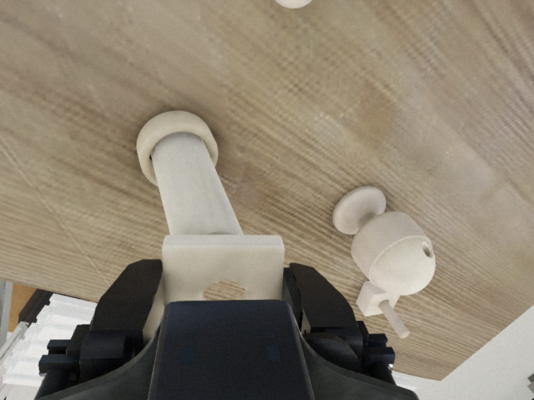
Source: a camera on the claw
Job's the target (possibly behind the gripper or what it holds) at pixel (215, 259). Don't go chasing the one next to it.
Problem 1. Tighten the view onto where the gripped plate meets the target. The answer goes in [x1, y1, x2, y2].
[130, 190, 290, 350]
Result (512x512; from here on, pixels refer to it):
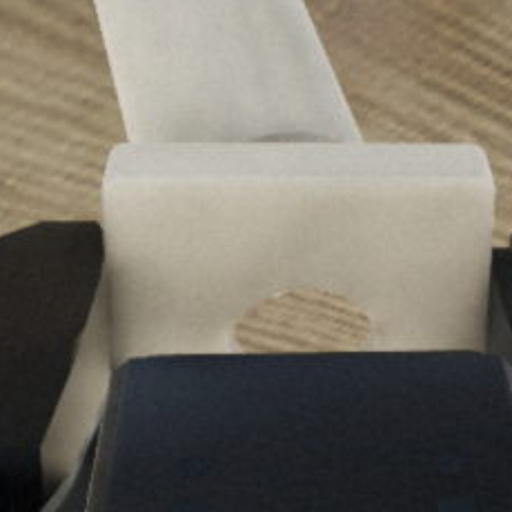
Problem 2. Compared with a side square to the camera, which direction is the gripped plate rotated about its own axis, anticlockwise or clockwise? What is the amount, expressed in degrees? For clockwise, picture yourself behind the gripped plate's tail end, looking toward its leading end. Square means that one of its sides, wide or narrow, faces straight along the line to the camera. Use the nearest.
Clockwise, 2 deg
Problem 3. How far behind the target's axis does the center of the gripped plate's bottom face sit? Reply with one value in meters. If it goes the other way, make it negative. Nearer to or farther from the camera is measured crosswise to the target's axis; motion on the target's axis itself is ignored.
+0.0022
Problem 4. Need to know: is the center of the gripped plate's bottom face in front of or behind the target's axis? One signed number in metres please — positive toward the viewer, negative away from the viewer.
-0.0022
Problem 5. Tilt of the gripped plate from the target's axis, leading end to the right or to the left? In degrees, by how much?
Right, 10 deg
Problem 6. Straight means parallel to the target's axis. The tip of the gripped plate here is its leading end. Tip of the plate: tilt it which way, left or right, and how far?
10° to the left
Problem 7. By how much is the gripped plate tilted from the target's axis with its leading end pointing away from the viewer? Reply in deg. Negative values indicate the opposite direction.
+19
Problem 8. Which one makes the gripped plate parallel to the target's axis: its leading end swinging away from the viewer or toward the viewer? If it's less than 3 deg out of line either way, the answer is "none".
Toward
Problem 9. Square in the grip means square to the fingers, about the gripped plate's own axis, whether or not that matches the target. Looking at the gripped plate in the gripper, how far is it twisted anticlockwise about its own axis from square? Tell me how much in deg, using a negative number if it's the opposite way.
+1
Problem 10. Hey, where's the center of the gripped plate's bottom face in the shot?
(299, 308)
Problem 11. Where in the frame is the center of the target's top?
(272, 223)
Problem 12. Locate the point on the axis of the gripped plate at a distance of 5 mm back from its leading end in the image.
(299, 331)
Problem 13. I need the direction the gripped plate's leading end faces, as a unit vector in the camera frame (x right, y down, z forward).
[-0.10, -0.37, 0.92]
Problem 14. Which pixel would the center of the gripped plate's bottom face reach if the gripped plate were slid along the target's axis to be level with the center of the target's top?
(272, 235)
